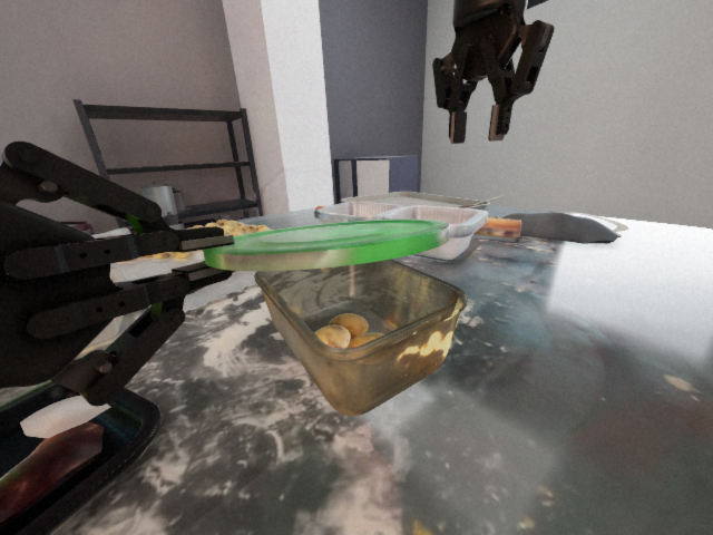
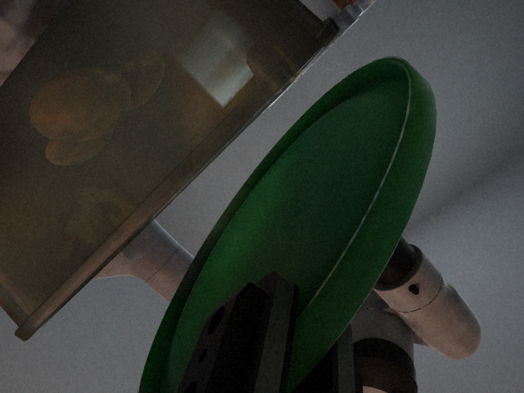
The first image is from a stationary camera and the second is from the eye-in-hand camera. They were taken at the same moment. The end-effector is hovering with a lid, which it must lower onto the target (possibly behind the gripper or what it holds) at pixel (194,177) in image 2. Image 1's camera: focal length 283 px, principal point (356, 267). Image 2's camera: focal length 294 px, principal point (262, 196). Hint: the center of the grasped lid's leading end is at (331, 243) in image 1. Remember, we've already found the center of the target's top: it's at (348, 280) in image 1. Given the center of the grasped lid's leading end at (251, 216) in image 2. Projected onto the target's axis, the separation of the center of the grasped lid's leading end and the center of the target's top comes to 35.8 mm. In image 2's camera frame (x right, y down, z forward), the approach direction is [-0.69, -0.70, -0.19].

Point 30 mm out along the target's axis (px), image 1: (346, 249)
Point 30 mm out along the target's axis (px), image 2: (233, 214)
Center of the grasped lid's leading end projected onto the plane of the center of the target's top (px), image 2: (203, 168)
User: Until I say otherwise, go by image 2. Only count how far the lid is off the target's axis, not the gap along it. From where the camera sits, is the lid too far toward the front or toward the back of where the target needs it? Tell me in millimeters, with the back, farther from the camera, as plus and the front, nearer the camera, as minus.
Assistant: -11.8 mm
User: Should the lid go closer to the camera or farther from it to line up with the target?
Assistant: Farther
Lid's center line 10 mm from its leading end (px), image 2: (266, 226)
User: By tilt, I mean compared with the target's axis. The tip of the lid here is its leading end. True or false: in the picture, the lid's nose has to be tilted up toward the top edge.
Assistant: True
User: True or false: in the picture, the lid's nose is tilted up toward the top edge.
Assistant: False
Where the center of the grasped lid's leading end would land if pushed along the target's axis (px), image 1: (334, 280)
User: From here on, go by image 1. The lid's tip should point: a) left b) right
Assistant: a
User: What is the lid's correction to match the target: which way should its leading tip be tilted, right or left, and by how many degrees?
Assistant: Left, 1.6 degrees
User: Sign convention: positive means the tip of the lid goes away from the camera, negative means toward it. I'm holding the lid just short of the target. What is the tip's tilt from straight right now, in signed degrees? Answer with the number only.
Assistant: -9.3
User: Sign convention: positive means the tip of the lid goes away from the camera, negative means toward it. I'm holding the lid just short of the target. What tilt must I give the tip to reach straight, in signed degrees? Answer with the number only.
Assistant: 9.3
